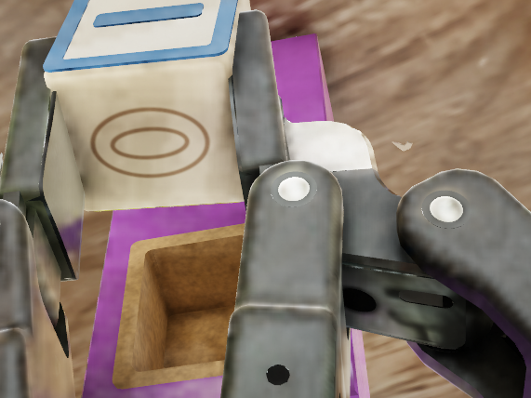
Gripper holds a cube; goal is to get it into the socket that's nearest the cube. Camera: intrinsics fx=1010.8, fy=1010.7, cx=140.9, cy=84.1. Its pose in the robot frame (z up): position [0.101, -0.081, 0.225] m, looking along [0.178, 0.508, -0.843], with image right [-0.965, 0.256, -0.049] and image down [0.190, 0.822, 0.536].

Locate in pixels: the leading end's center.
(178, 158)
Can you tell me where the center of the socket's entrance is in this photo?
(219, 295)
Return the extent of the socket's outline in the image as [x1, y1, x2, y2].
[130, 226, 306, 372]
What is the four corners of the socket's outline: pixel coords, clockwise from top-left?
(145, 247), (298, 226), (306, 352), (130, 372)
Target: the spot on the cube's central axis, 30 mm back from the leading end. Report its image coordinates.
(145, 13)
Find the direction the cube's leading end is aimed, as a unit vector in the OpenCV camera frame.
[0.20, 0.84, 0.51]
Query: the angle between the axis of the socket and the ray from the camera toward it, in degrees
47°
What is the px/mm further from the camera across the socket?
3.8
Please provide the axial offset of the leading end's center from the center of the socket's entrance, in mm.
24.0 mm
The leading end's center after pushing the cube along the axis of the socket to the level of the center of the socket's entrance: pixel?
(207, 256)
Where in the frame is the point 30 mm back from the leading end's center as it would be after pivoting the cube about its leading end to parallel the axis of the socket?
(135, 16)
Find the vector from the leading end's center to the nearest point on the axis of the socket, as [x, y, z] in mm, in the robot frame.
[-2.1, 0.0, 11.0]
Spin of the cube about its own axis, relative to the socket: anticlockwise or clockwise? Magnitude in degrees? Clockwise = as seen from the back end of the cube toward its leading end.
clockwise, 5°
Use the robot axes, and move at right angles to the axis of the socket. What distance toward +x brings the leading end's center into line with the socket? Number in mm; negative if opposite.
-2.1
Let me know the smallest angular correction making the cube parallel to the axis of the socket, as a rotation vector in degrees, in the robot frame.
[0, 0, 3]
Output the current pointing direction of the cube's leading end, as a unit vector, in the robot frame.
[0.06, 1.00, 0.01]
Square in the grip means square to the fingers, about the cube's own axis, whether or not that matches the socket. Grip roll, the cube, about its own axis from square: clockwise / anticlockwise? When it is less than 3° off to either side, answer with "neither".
clockwise
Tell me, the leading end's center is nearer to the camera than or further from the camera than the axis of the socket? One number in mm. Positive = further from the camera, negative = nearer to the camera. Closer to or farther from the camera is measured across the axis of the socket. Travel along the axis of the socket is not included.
11.2
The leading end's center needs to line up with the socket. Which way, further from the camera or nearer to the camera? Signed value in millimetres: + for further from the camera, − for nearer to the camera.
-11.2
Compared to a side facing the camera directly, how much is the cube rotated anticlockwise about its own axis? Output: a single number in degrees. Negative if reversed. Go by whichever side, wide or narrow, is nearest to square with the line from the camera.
-16
